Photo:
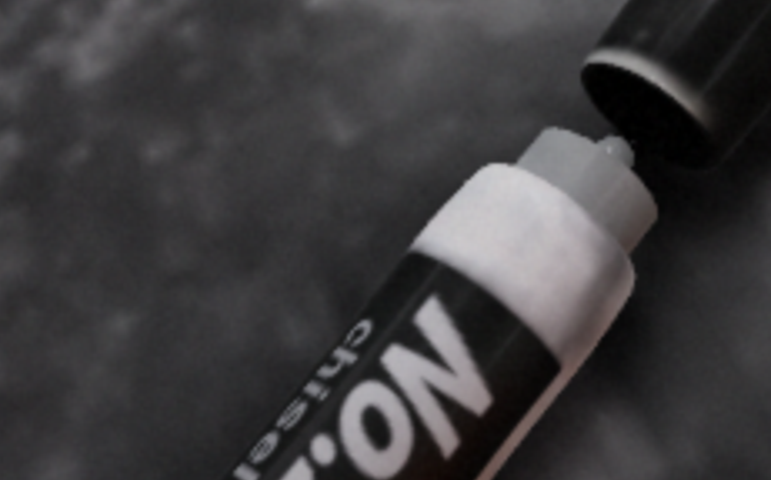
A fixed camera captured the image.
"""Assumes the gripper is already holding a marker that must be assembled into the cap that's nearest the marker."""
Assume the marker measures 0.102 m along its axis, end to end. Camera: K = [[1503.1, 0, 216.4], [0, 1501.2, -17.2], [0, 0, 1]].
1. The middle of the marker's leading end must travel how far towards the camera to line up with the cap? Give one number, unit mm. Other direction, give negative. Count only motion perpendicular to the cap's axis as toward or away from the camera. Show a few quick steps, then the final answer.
Leading end at (624, 141), cap at (646, 117)
Gap along the axis ≈ 4.0 mm
Pushed straight in, it lands at (649, 110)
Its miss has a component of 7.5 px nearer to the camera
Scale that way ≈ 4.19 px/mm
Offset = 7.5 / 4.19 = 1.8 mm
So: -1.8

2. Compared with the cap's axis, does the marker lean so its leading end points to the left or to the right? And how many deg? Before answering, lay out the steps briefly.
Leading end at (624, 141)
30 mm back along its center line: (421, 396)
If it were straight, that would be at (422, 399)
The difference has a component of 2.4 px to the left
At about 12.15 px/mm, that's 2.4 / 12.15 = 0.2 mm
Its back end leans asin(0.2 / 30) = 0° that way
So: 0 degrees
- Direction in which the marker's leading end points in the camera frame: [0.66, -0.69, 0.30]
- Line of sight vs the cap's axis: 67 degrees
